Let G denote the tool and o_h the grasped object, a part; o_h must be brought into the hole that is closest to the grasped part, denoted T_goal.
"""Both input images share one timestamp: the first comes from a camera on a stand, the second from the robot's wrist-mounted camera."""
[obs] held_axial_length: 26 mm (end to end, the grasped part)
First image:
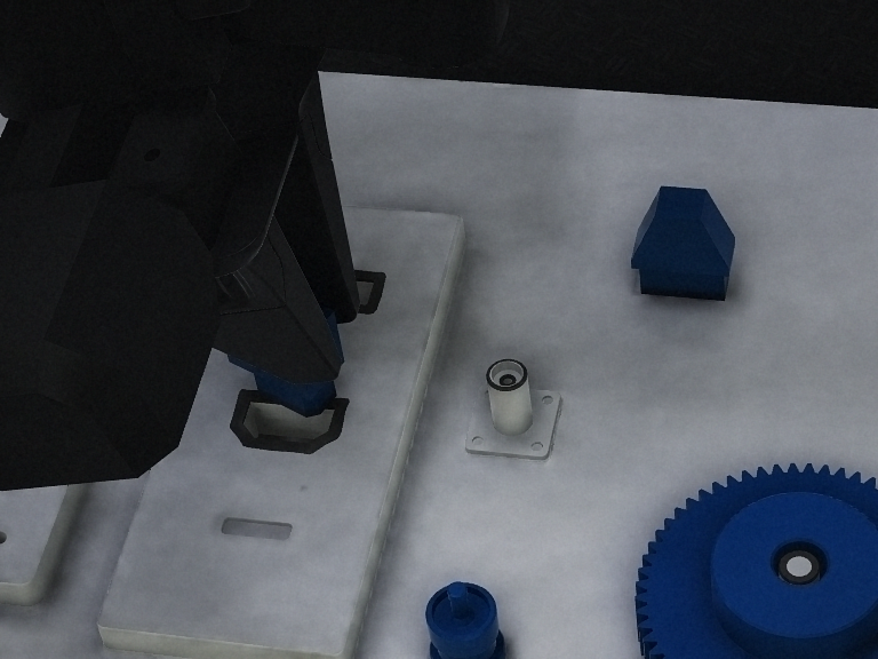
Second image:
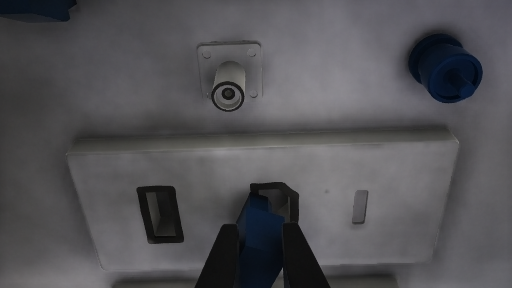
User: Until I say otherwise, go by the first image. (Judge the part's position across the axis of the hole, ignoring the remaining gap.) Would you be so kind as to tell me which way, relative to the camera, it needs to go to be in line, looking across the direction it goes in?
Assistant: Toward the camera
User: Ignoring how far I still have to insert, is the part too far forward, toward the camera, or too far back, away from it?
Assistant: It's too far back.
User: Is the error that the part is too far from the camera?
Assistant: Yes
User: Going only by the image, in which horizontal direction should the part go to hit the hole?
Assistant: Leftward
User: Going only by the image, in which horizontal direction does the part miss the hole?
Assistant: Rightward
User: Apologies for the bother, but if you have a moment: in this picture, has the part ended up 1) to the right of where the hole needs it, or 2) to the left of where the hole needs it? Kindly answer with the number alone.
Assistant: 1
